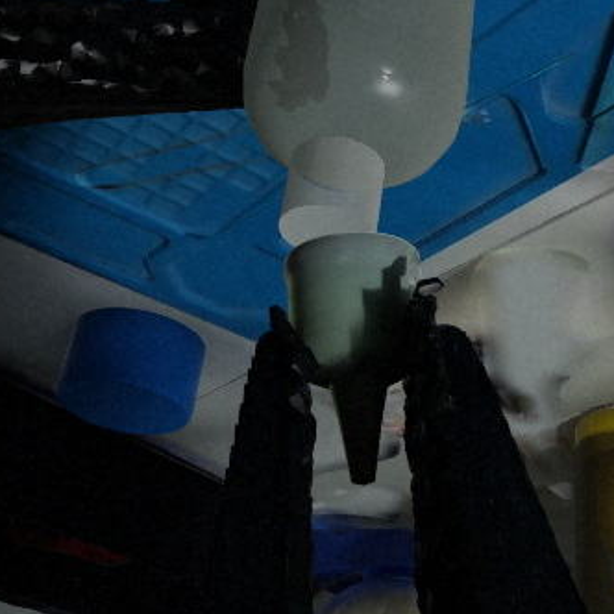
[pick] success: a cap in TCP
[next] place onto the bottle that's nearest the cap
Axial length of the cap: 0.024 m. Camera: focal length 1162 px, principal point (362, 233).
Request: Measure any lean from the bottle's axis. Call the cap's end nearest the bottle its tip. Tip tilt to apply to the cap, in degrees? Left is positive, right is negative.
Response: -10°
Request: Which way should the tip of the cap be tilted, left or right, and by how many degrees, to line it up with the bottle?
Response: Right, 10 degrees
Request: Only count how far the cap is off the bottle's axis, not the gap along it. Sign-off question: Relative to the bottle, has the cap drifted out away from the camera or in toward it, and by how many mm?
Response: In toward the camera, 1 mm
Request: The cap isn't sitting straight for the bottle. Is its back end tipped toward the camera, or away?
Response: Away
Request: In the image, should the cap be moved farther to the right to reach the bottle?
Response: No
